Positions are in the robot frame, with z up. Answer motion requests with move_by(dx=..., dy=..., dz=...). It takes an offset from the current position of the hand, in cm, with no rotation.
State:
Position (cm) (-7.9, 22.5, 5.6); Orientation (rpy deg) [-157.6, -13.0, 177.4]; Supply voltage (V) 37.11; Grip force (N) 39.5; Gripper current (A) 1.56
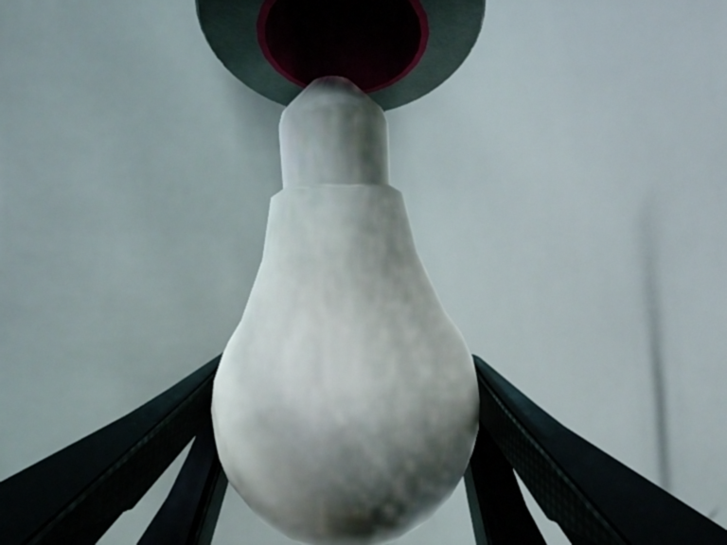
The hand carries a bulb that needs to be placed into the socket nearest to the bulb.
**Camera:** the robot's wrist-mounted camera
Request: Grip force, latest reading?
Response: 39.5 N

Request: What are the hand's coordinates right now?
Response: (-7.9, 22.5, 5.6)
